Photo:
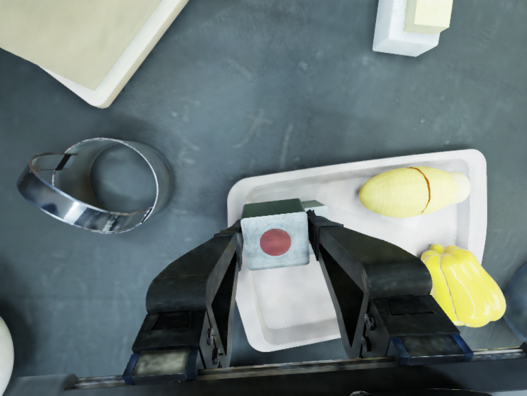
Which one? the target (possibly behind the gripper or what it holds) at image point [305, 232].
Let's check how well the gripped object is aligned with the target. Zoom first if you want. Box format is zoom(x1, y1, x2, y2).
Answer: zoom(170, 130, 370, 330)
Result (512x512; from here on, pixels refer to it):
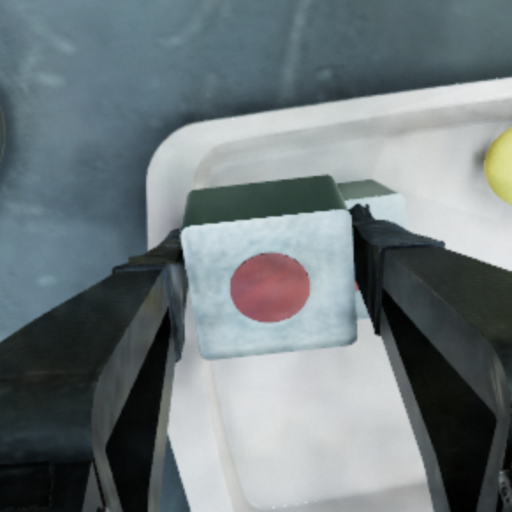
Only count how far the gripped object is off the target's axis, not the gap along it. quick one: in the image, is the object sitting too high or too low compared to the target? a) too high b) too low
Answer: a
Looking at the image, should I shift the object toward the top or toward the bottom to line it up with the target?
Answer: Shift it toward the bottom of the image.
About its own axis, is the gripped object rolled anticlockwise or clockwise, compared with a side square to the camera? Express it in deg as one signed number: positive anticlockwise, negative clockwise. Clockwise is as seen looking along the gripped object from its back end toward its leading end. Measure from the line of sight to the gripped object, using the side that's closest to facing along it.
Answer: -1
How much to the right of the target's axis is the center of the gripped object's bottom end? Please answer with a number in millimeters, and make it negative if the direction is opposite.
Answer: -23.8
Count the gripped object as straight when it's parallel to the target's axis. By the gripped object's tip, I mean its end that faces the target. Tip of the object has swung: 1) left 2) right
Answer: 2
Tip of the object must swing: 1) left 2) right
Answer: 1
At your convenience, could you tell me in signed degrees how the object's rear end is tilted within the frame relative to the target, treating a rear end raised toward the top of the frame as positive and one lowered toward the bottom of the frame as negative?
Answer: -10°
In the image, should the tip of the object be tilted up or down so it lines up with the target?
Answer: down
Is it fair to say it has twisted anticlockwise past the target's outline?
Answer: Yes
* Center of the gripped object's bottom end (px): (266, 244)
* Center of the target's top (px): (345, 263)
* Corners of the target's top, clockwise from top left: (275, 209), (406, 192), (411, 313), (286, 333)
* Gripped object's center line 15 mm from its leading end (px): (270, 273)
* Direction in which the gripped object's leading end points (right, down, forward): [-0.02, -0.36, 0.93]
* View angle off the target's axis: 27°
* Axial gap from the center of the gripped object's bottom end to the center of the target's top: 6.0 mm
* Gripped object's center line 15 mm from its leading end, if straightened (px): (278, 263)
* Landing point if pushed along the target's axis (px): (262, 237)
